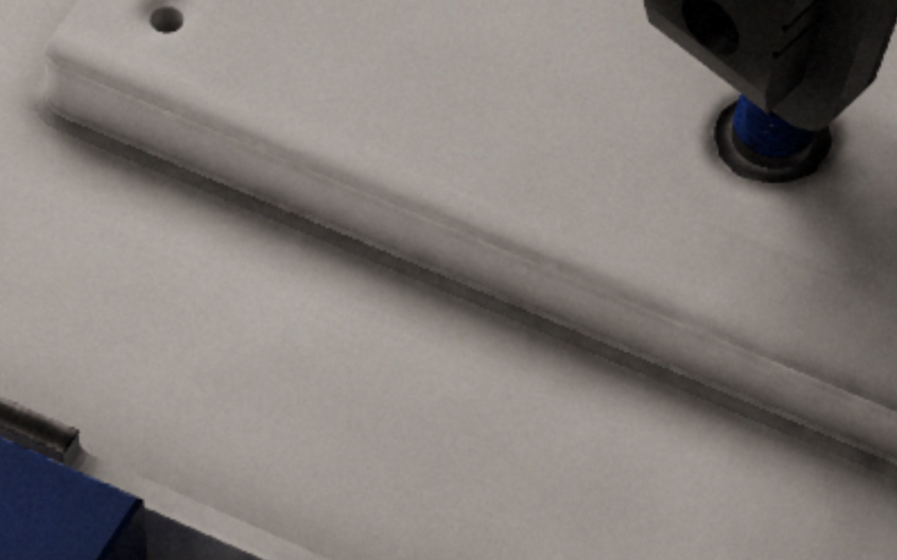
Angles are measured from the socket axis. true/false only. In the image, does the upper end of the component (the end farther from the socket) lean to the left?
false
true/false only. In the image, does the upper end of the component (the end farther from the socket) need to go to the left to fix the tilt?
true
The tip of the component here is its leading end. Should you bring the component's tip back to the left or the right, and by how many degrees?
The right, 5°
